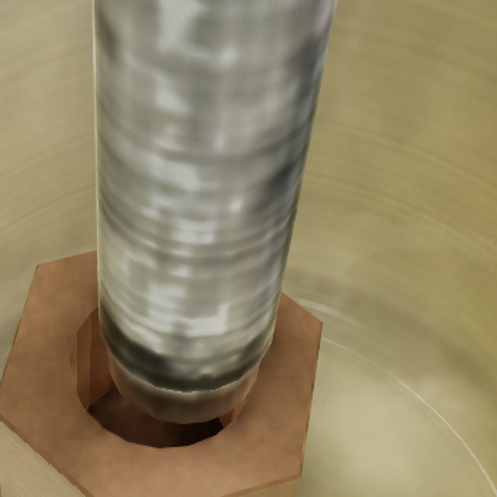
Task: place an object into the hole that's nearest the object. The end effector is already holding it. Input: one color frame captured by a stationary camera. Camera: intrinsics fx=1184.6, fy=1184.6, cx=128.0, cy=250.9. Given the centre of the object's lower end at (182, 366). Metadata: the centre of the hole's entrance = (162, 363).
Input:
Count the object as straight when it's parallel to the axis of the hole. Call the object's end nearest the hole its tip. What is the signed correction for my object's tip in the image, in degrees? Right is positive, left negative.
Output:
-2°
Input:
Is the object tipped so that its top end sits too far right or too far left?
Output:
left
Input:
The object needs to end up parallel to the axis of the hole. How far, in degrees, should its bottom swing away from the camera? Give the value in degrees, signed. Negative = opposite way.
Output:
3
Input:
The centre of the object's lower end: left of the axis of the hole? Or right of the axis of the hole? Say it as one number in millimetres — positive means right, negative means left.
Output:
2.2
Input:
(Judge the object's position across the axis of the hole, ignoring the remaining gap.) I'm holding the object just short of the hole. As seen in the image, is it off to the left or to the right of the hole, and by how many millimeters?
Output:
To the right, 2.2 mm
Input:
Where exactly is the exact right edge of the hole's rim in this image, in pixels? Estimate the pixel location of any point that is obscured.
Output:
(254, 376)
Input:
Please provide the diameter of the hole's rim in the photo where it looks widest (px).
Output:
184
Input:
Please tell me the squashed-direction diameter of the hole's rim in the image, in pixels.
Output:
161
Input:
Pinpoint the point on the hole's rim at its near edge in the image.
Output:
(150, 447)
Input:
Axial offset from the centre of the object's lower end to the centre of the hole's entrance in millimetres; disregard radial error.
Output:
0.9 mm
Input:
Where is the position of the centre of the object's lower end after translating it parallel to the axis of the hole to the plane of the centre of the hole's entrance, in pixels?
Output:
(181, 369)
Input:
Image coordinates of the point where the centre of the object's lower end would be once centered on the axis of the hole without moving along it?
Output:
(162, 359)
